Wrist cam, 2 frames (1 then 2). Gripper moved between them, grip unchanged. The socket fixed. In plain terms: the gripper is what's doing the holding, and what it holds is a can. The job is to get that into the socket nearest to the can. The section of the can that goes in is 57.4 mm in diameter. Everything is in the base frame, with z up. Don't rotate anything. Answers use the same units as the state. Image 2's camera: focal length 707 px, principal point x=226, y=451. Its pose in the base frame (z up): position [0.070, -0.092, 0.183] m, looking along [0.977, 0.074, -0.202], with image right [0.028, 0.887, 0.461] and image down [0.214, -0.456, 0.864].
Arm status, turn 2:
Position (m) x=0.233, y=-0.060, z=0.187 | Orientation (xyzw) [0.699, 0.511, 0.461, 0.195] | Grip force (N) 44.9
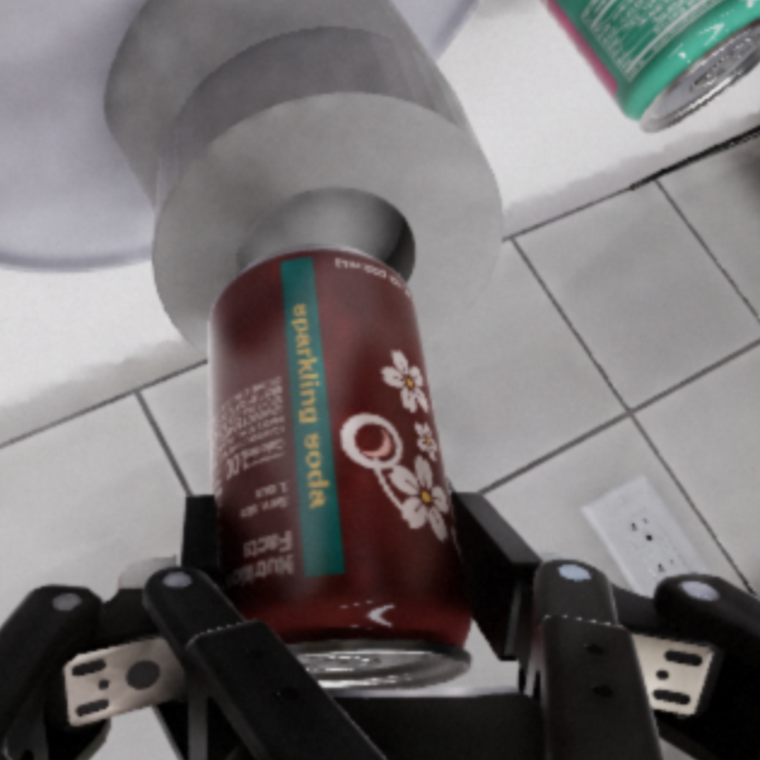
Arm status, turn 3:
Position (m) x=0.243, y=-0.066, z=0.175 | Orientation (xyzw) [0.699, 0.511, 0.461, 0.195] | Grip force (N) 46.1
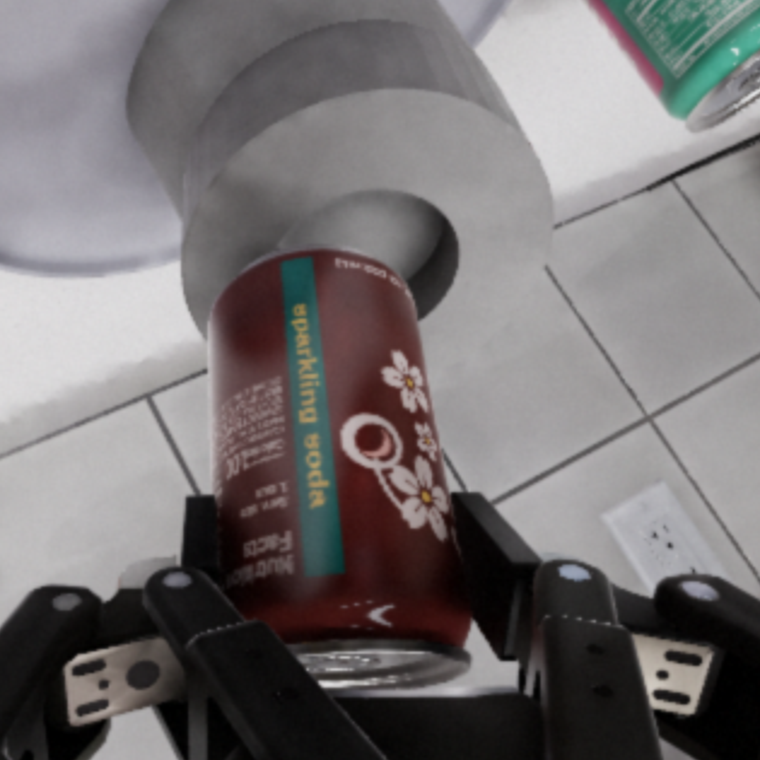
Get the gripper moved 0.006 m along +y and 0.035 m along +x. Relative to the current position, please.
x=0.035, y=0.006, z=0.000

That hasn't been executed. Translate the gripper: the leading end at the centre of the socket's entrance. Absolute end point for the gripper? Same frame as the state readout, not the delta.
x=0.260, y=-0.042, z=0.170
